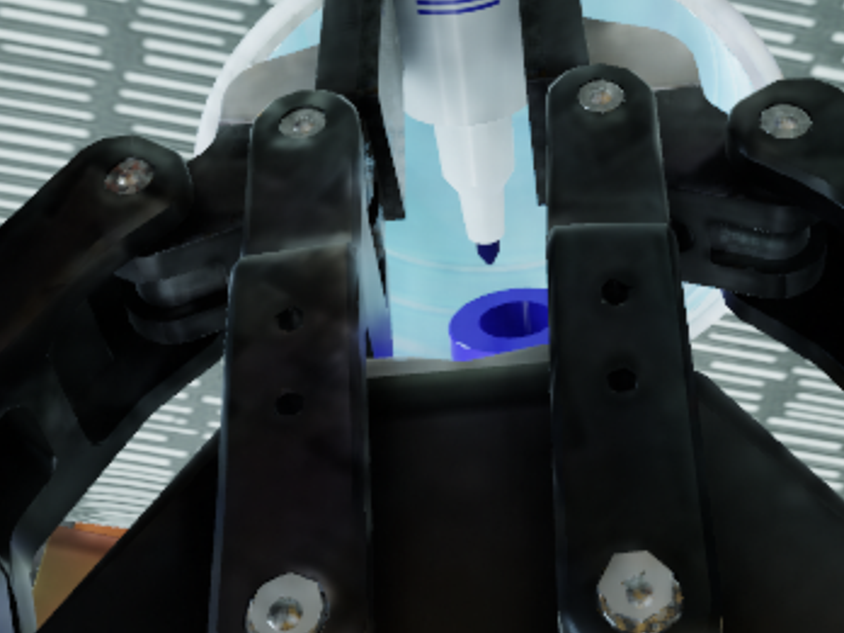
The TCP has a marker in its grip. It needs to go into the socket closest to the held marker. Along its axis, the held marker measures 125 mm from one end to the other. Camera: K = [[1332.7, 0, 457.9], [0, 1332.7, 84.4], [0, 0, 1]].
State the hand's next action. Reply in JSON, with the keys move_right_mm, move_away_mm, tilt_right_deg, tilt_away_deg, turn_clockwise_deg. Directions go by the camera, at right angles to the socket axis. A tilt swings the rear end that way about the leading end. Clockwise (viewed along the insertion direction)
{"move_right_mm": 3.3, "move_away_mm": -4.8, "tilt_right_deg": 1, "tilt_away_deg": 10, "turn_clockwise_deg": 0}
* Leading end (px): (490, 264)
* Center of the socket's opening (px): (515, 320)
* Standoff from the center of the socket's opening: 0.008 m
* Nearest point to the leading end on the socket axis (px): (512, 281)
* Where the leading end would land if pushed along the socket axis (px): (494, 303)
